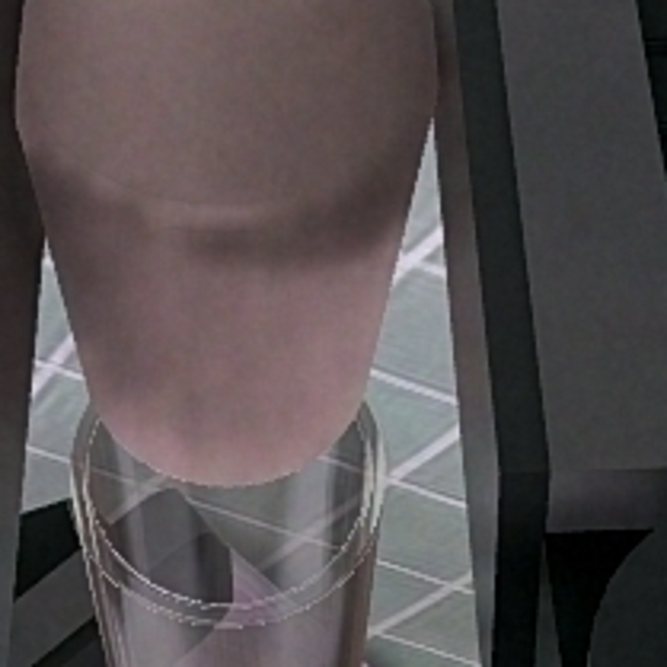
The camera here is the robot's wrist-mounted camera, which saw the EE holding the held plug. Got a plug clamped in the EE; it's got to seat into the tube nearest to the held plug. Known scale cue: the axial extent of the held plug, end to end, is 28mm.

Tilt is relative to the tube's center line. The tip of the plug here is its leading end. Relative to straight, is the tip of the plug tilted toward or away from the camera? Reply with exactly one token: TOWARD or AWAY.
TOWARD
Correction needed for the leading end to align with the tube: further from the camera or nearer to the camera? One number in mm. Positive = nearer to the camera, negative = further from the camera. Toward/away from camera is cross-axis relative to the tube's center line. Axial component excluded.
0.1
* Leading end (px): (226, 364)
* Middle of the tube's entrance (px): (226, 463)
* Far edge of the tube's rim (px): (221, 335)
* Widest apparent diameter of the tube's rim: 281 px
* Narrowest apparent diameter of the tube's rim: 263 px
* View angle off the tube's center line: 22°
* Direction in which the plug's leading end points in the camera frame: [0.05, 0.63, 0.78]
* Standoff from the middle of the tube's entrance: 14.2 mm
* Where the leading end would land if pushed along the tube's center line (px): (230, 461)
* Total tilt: 7°
